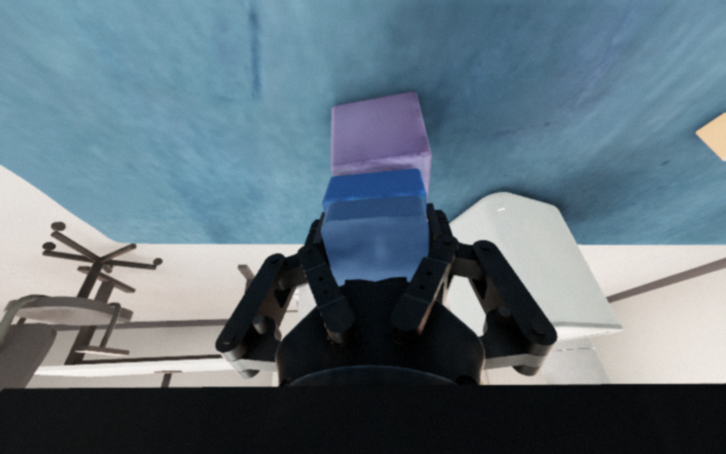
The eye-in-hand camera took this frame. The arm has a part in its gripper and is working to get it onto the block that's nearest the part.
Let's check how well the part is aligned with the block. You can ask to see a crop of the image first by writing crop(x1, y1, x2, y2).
crop(260, 100, 460, 300)
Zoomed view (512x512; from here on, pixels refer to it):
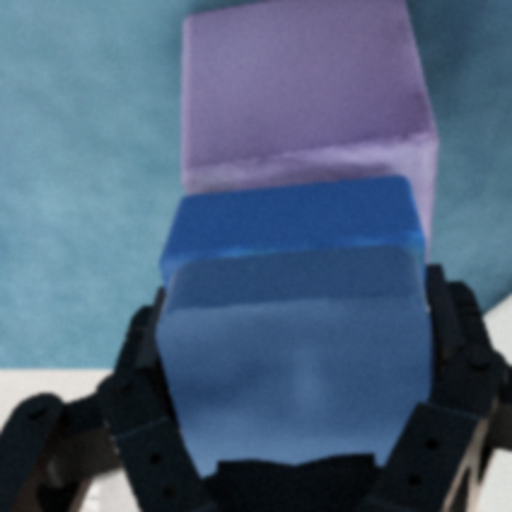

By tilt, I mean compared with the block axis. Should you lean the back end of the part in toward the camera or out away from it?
away

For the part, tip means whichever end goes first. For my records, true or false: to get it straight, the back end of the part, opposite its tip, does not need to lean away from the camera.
False

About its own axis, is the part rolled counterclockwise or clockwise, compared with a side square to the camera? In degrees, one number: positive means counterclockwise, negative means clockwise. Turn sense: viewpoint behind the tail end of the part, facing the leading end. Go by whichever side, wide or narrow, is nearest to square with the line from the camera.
6

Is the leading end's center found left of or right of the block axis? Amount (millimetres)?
left, 6.5 mm

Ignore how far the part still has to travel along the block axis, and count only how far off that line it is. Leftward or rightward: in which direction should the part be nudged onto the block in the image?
Rightward

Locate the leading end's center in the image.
(302, 283)

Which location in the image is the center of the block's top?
(319, 241)

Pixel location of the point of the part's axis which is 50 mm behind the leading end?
(300, 399)

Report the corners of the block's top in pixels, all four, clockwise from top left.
(182, 182), (438, 143), (426, 287), (232, 312)

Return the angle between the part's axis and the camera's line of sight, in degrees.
33°

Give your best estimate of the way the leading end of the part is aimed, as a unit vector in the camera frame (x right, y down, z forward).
[0.05, -0.59, 0.80]

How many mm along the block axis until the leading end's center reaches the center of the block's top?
15.3 mm

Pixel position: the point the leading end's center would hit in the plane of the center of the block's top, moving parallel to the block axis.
(298, 242)

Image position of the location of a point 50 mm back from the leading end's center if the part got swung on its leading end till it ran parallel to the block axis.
(317, 444)
